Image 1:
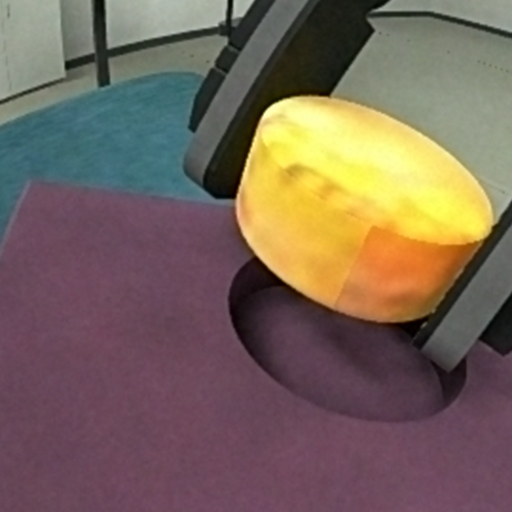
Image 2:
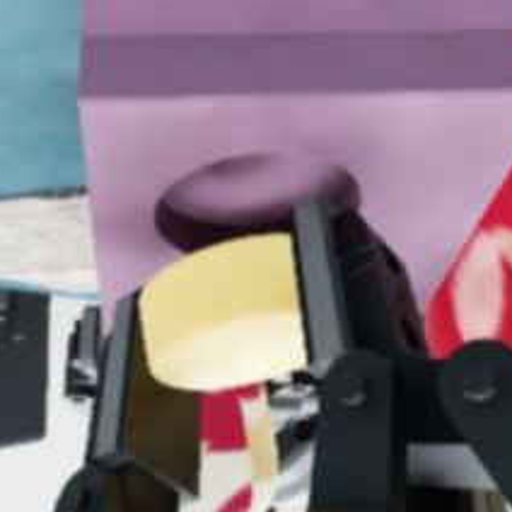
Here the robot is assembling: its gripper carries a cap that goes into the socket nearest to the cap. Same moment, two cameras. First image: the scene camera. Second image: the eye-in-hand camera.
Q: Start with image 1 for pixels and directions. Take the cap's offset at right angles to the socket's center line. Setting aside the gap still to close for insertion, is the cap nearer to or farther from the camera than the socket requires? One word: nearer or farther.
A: farther

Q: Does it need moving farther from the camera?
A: No.

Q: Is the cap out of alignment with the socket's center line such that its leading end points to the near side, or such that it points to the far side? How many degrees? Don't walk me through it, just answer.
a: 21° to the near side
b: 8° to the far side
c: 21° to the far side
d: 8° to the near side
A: b

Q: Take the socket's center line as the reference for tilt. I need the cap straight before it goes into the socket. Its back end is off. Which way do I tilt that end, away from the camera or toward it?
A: Away from the camera.

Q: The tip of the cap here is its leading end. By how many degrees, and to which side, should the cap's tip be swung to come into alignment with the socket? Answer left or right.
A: 2 degrees, right

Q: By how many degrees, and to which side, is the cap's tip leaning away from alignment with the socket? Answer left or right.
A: 2 degrees, left

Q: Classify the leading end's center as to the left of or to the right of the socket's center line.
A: Left
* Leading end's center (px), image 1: [348, 237]
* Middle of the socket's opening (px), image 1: [353, 319]
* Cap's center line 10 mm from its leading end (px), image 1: [371, 188]
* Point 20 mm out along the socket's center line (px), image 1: [399, 221]
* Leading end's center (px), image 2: [232, 275]
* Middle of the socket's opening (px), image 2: [257, 212]
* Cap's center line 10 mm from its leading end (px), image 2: [244, 323]
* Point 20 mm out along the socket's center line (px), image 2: [270, 302]
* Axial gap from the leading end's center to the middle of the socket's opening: 0.0124 m
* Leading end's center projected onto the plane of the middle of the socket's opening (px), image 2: [226, 222]
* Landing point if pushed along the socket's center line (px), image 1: [324, 295]
